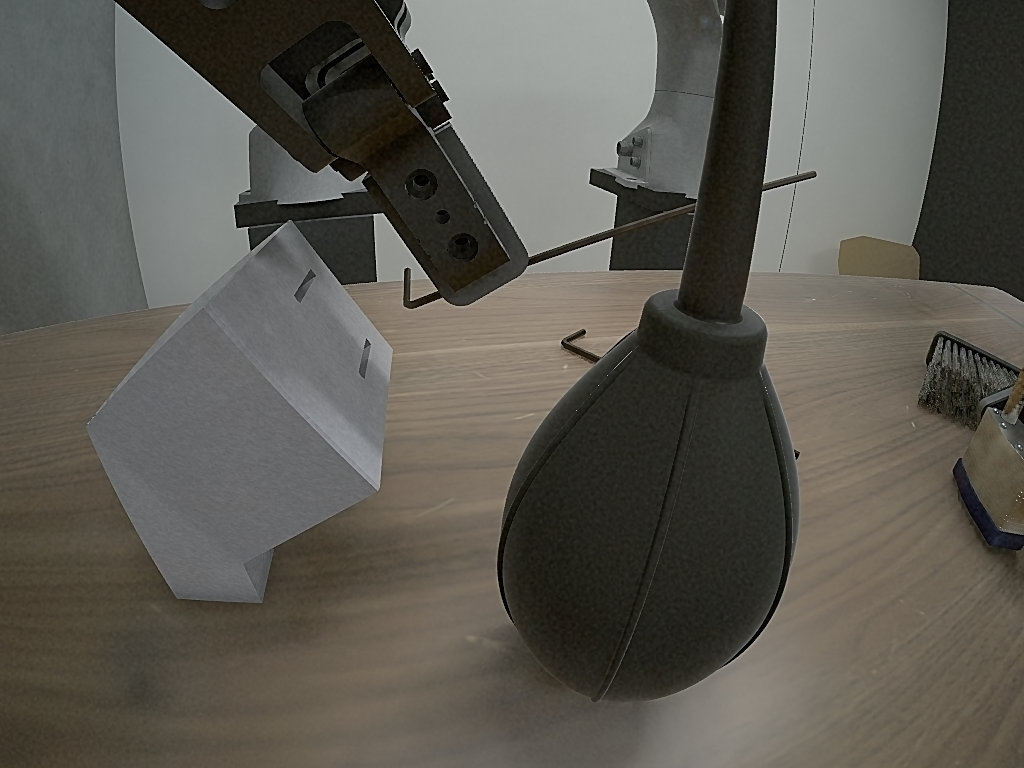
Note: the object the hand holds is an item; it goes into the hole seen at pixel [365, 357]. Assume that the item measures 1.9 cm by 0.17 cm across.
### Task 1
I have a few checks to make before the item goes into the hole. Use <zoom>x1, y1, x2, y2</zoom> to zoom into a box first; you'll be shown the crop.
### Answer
<zoom>200, 40, 650, 490</zoom>
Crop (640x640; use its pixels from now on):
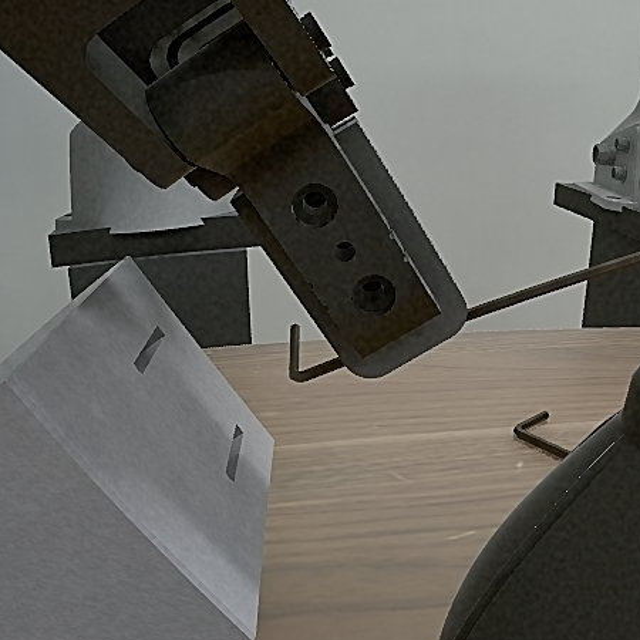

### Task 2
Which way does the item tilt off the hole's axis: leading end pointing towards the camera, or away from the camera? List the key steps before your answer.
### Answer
If it were straight, the item would be seen about 76° from end-on
It's seen about 78° from end-on
Its tail end leans 78 - 76 = 2° away from the camera, so its leading end points towards the camera
Answer: towards

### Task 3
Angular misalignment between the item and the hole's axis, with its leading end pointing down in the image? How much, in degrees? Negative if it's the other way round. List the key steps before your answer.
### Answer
Leading end at (287, 355)
50 mm back along its center line: (546, 261)
If it were straight, that would be at (524, 212)
The difference has a component of 53.2 px down in the image
At about 5.54 px/mm, that's 53.2 / 5.54 = 9.6 mm
Its tail end leans asin(9.6 / 50) = 11° that way, so its leading end points up in the image
Answer: -11

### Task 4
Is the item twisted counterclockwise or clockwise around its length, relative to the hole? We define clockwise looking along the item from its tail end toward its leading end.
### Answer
counterclockwise

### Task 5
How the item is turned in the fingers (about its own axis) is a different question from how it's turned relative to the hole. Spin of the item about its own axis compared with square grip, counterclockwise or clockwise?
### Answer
counterclockwise

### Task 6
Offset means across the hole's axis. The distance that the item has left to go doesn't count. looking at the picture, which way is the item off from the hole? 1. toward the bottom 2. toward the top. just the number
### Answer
2

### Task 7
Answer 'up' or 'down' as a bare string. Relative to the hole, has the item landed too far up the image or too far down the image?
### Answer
up

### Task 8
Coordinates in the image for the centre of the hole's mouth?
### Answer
(234, 451)

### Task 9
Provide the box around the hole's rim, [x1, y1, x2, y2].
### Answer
[225, 423, 243, 483]

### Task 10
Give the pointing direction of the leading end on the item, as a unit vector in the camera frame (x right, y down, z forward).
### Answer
[-0.94, 0.34, 0.06]

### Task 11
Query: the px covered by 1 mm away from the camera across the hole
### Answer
2.0

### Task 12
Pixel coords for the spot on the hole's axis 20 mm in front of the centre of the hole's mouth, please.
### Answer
(322, 395)

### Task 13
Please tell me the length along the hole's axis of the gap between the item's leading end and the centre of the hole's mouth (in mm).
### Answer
17.8 mm

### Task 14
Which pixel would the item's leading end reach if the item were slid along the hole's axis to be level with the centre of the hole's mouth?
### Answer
(212, 406)

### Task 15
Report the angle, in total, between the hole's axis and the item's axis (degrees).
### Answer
11 deg

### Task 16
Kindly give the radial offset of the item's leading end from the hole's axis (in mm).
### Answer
9.9 mm
